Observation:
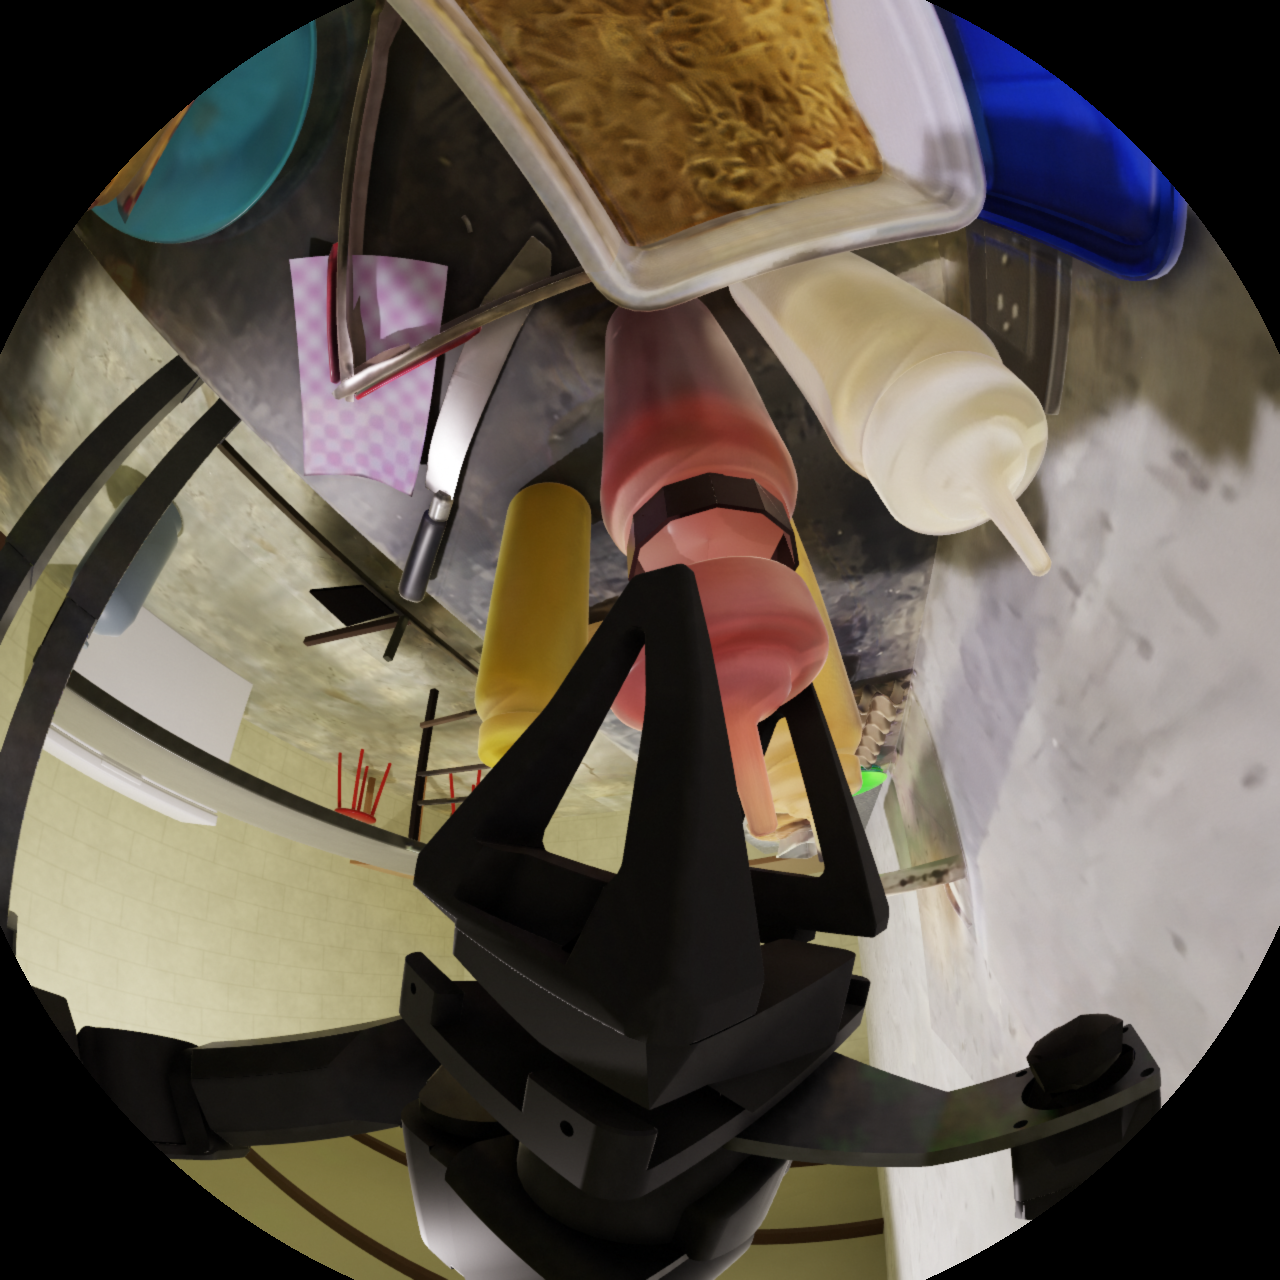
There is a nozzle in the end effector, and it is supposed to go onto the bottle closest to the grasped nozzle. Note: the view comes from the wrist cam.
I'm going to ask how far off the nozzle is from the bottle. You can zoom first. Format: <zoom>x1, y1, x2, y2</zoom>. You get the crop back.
<zoom>480, 360, 960, 840</zoom>
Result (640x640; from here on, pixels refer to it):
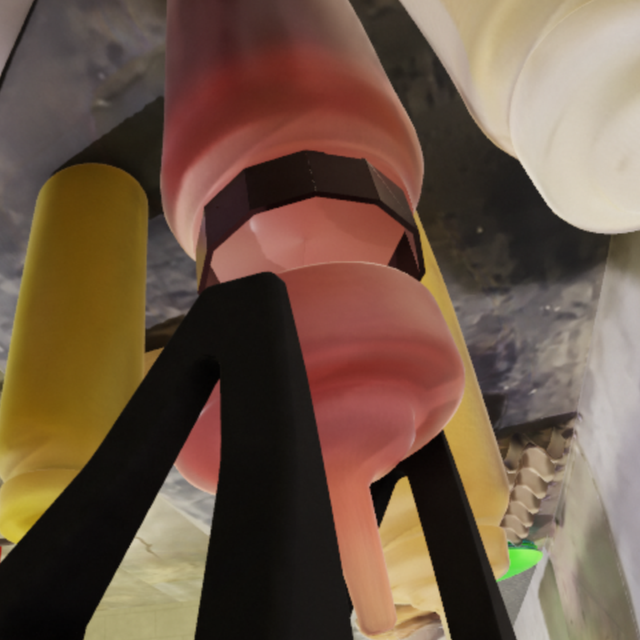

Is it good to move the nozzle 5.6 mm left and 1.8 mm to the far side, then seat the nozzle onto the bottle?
No. That move goes the wrong way. Swing the nozzle's rear end 7 degrees left, pivoting on its leading end. Move the nozzle 5.6 mm right and 1.8 mm to the far side. Then guide it straight on.
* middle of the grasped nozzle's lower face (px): (301, 361)
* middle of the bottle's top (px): (314, 281)
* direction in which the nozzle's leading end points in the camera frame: [-0.15, -0.78, 0.60]
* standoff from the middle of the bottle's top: 21.4 mm
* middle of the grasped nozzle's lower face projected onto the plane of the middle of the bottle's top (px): (288, 280)
